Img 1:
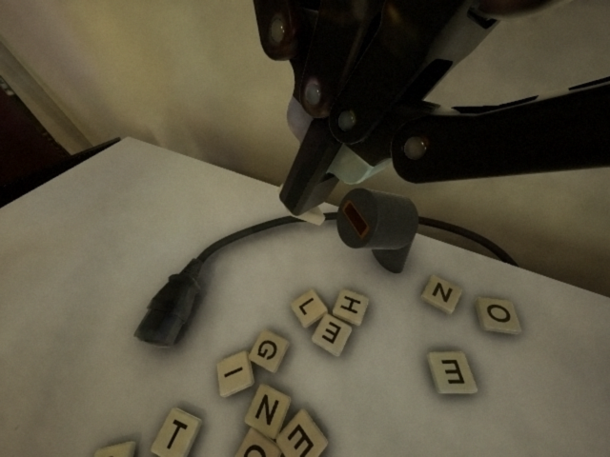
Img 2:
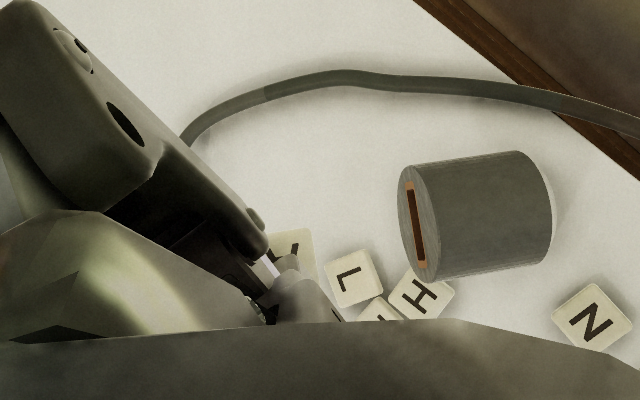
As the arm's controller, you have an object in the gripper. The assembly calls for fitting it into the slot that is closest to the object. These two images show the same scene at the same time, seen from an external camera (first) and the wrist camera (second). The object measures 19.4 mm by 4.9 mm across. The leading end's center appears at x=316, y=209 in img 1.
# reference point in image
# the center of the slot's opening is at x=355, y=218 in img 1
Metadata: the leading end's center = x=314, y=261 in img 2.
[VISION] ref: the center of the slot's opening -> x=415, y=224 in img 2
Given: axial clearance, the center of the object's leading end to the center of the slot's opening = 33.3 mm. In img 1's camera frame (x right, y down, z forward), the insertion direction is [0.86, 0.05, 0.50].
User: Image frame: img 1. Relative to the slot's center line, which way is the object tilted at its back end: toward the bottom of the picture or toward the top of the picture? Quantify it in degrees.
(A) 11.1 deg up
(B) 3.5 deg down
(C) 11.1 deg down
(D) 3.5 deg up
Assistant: A
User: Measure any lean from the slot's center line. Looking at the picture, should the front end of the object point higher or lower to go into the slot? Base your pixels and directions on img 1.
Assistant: higher
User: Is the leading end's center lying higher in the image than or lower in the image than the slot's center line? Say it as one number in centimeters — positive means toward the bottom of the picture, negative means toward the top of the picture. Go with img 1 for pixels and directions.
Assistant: -0.23
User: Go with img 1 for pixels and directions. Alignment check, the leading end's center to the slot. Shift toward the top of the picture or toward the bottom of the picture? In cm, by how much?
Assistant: 0.23 cm down
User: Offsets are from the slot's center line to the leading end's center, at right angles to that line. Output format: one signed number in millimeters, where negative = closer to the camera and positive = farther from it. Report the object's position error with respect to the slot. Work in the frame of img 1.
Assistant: -8.7
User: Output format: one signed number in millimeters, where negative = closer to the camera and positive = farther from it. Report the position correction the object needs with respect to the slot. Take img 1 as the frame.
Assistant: 8.7
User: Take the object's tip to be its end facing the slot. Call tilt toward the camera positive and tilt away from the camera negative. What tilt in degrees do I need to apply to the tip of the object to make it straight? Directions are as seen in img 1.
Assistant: +8.7°
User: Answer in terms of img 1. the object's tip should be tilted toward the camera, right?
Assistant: yes
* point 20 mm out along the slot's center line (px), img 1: x=327, y=215
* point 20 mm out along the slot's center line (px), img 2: x=351, y=234
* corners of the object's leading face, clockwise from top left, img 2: x=305, y=228, x=311, y=226, x=323, y=295, x=316, y=295
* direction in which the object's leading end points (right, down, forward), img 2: [0.91, -0.12, 0.39]
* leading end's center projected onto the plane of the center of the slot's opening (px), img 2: x=426, y=242
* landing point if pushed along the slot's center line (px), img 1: x=365, y=215
